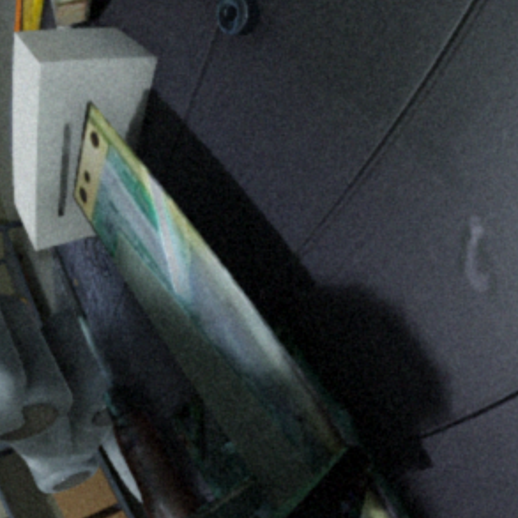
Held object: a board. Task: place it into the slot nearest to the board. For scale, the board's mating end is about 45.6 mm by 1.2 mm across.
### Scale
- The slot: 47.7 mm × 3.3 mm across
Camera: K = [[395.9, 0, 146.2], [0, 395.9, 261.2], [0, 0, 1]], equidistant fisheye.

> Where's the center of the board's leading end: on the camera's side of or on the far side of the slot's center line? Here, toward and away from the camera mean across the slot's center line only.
Camera's side
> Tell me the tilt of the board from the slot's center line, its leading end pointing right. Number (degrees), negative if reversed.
-0.9
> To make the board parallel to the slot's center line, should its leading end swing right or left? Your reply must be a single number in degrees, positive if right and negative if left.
0.9
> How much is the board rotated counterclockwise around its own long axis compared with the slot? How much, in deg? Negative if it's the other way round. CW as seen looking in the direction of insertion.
0.5
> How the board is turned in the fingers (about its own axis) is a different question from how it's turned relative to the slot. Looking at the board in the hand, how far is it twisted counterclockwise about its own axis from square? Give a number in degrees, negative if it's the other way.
1.2
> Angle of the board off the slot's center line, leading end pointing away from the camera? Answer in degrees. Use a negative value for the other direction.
-5.6
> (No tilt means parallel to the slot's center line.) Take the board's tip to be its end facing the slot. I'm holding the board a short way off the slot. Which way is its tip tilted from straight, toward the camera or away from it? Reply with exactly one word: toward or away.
toward
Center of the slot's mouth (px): (64, 173)
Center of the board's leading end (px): (79, 152)
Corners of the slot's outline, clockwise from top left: (64, 123), (73, 122), (65, 215), (58, 216)
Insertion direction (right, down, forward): [-0.48, -0.73, 0.49]
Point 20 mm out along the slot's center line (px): (83, 205)
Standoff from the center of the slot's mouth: 10.1 mm
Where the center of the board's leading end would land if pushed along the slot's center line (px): (70, 138)
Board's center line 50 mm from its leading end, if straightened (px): (146, 251)
